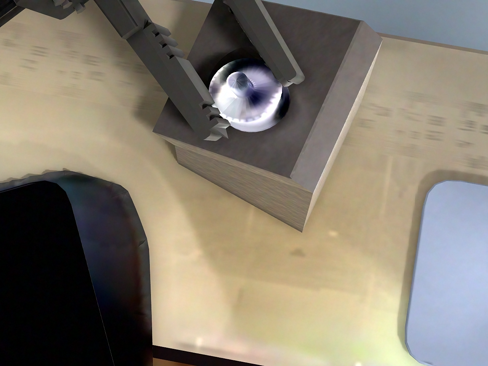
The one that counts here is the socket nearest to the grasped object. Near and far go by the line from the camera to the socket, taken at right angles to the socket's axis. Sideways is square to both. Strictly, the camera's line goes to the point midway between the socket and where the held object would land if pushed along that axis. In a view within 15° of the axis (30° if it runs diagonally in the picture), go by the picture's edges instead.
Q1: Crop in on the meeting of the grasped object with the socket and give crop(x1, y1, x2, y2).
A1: crop(170, 30, 350, 210)
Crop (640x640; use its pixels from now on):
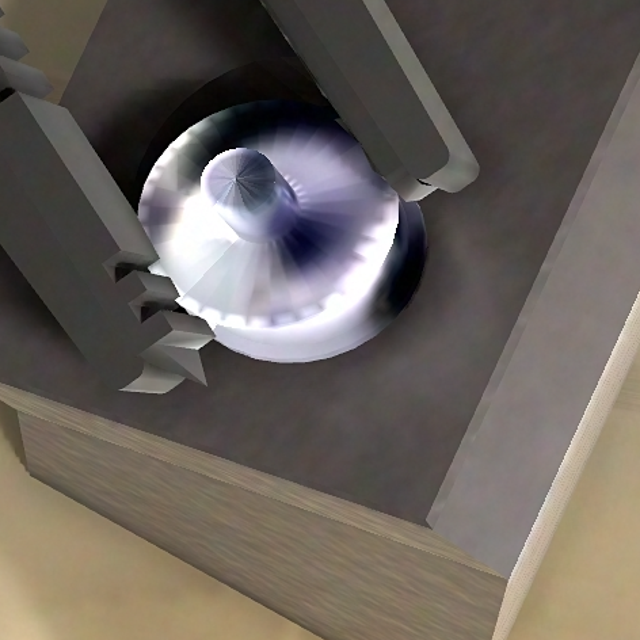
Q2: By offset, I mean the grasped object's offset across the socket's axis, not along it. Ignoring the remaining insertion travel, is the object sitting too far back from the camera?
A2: No.
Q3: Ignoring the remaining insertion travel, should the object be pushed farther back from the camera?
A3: Yes.
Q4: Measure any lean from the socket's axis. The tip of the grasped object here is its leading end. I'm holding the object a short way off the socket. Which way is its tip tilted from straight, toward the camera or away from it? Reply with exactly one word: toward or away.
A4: away
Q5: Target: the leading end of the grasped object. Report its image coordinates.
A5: (298, 250)
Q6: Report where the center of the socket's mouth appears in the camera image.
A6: (260, 183)
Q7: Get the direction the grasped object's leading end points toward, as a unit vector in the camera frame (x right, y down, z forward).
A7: [0.40, 0.33, 0.85]
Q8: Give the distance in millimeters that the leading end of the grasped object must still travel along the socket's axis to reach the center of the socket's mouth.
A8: 2.5 mm
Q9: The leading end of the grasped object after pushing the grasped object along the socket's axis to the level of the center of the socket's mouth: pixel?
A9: (314, 262)
